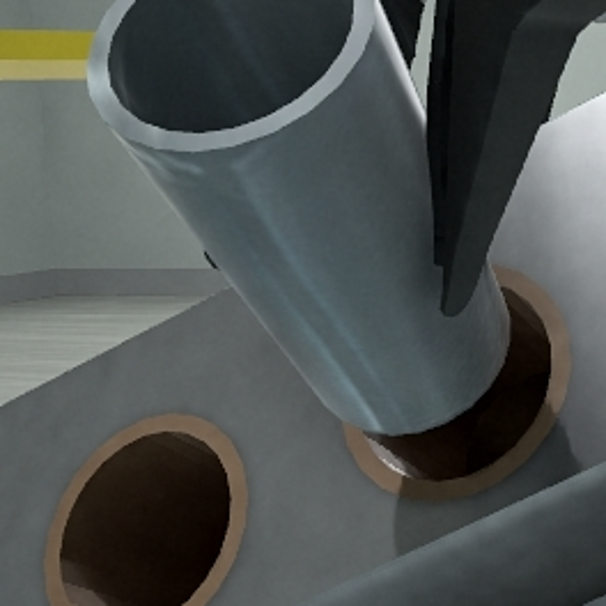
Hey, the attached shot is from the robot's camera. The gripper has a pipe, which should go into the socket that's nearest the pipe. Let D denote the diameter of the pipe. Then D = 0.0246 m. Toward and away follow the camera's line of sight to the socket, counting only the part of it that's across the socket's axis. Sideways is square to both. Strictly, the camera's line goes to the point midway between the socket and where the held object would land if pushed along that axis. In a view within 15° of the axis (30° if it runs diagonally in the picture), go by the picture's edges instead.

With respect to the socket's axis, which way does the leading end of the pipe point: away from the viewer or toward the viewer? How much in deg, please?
Away, 6°
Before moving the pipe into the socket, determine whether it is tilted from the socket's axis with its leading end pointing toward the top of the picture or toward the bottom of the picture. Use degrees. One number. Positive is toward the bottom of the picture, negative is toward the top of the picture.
+11
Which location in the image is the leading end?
(409, 340)
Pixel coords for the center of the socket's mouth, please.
(452, 377)
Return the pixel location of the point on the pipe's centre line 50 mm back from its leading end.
(245, 58)
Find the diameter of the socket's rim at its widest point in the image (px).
217 px
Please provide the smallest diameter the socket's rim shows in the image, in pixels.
175 px
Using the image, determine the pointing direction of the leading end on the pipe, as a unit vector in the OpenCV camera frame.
[0.15, 0.51, 0.85]
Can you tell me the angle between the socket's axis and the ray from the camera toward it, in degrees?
35°
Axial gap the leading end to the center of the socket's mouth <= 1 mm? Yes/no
No
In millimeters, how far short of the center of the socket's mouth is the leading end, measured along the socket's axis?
12.3 mm
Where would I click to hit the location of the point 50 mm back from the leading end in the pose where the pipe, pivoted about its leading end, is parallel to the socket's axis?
(129, 113)
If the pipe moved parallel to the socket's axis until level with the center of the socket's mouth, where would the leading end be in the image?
(455, 378)
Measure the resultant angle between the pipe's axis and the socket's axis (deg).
13°
